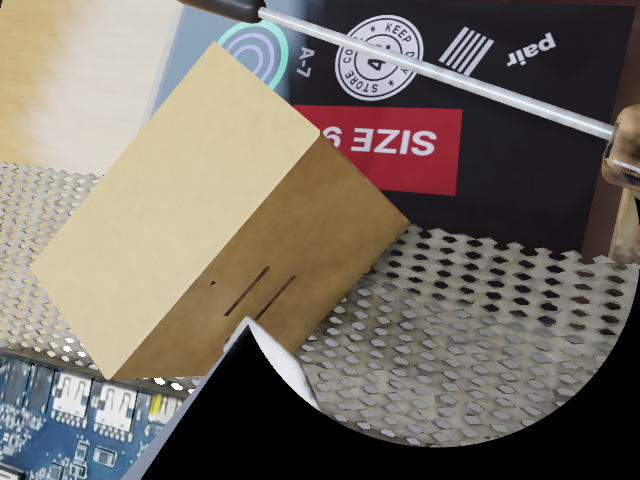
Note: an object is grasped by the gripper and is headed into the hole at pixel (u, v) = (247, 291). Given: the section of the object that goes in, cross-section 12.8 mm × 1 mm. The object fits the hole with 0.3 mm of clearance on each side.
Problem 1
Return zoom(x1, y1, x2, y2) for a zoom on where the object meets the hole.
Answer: zoom(110, 210, 310, 410)
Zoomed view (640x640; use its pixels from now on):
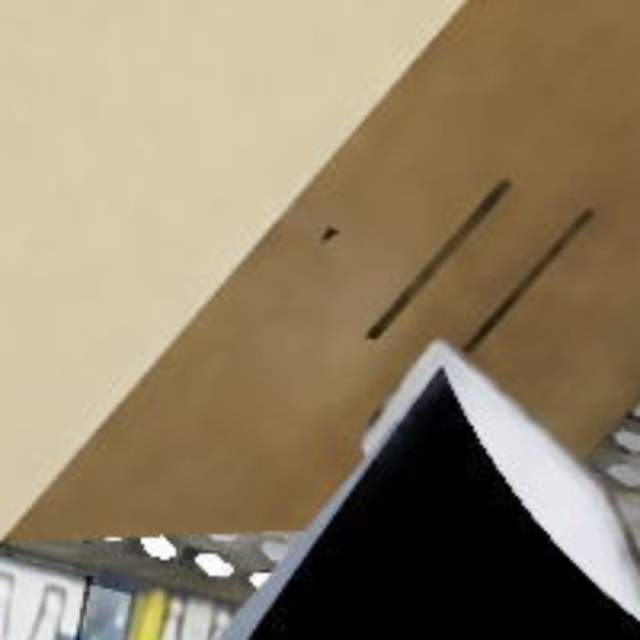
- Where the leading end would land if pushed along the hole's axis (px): (381, 369)
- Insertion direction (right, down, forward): [-0.66, -0.64, 0.40]
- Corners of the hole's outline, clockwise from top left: (502, 178), (514, 182), (376, 340), (363, 338)
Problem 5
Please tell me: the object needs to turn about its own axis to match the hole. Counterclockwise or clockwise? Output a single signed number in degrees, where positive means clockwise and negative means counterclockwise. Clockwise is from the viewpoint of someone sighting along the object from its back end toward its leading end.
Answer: 14
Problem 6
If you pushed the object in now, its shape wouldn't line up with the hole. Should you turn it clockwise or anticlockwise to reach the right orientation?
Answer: Turn it clockwise.
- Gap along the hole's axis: 1.3 mm
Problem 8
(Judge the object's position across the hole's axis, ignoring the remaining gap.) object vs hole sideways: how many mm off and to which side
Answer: 7.2 mm, left
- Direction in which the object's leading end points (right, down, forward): [-0.63, -0.58, 0.52]
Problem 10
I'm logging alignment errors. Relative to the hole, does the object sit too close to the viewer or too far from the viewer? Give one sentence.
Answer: It sits too far from the viewer.
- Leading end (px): (393, 383)
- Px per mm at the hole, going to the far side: 6.9
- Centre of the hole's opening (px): (438, 260)
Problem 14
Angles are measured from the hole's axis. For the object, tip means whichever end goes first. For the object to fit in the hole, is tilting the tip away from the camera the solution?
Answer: No
